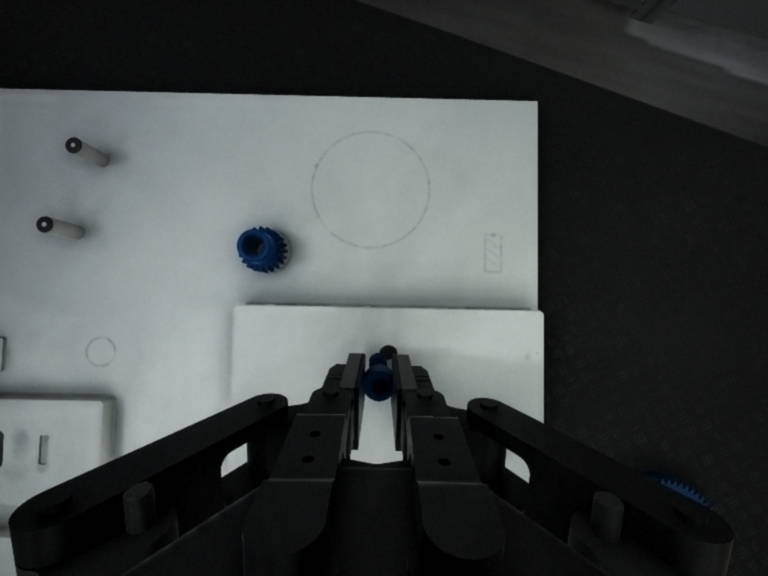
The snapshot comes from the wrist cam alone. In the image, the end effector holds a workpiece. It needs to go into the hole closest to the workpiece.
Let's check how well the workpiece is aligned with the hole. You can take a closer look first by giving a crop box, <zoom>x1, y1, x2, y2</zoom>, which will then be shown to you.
<zoom>330, 300, 430, 400</zoom>
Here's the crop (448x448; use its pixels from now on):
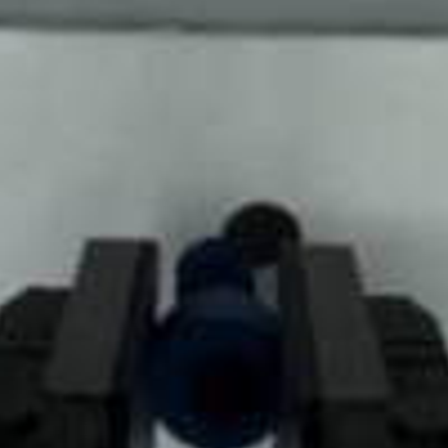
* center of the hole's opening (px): [261, 245]
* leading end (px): [214, 273]
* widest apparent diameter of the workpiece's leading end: 79 px
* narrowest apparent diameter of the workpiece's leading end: 75 px
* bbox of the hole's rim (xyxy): [220, 202, 303, 287]
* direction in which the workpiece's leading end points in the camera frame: [-0.04, -0.15, 0.99]
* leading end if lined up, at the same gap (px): [262, 248]
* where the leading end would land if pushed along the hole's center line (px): [214, 270]
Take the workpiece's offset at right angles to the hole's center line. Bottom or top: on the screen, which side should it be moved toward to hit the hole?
top
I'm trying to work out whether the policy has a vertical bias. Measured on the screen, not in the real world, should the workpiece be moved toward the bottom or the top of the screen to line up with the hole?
Top
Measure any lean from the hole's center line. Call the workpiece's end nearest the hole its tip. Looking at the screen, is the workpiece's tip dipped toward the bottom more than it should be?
No
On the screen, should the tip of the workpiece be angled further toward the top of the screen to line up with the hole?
No
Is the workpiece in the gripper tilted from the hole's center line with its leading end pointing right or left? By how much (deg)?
left, 2°
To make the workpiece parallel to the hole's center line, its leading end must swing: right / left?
right
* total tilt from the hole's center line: 11°
